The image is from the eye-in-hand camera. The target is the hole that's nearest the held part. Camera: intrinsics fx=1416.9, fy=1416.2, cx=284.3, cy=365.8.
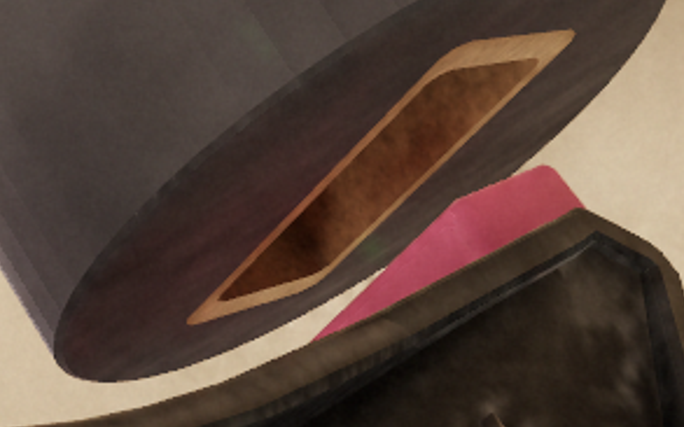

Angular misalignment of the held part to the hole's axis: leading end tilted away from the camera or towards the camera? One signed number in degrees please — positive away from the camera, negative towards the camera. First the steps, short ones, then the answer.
Leading end at (389, 285)
10 mm back along its center line: (442, 356)
If it were straight, that would be at (438, 358)
The difference has a component of 0.6 px away from the camera
At about 1.28 px/mm, that's 0.6 / 1.28 = 0.5 mm
Its rear end leans asin(0.5 / 10) = 3° that way, so its leading end points towards the camera
Answer: -3

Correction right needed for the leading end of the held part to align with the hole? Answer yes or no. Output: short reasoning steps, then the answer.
Leading end at (389, 285), hole at (372, 185)
Gap along the axis ≈ 10.9 mm
Pushed straight in, it lands at (337, 207)
Its miss has a component of 40.7 px left
Scale that way ≈ 8.82 px/mm
Offset = 40.7 / 8.82 = 4.6 mm
Answer: yes

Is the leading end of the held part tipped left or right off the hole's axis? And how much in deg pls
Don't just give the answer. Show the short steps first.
Leading end at (389, 285)
10 mm back along its center line: (442, 356)
If it were straight, that would be at (438, 358)
The difference has a component of 3.9 px right
At about 9.03 px/mm, that's 3.9 / 9.03 = 0.4 mm
Its rear end leans asin(0.4 / 10) = 2° that way, so its leading end points left
Answer: left, 2 degrees

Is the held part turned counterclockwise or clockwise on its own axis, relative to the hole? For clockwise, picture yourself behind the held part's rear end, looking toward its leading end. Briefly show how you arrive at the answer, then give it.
Across its leading end, its midline runs from (292, 377) to (506, 174)
Matched to the hole, that would run from (286, 380) to (512, 172)
So it's rolled about 3° counterclockwise
Answer: counterclockwise

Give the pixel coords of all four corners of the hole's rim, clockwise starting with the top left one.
(438, 71), (547, 55), (321, 272), (209, 306)

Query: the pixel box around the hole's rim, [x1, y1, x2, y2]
[209, 55, 547, 306]

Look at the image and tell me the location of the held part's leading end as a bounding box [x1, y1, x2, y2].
[238, 154, 555, 404]

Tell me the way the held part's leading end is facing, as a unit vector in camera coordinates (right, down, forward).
[-0.57, -0.80, 0.16]
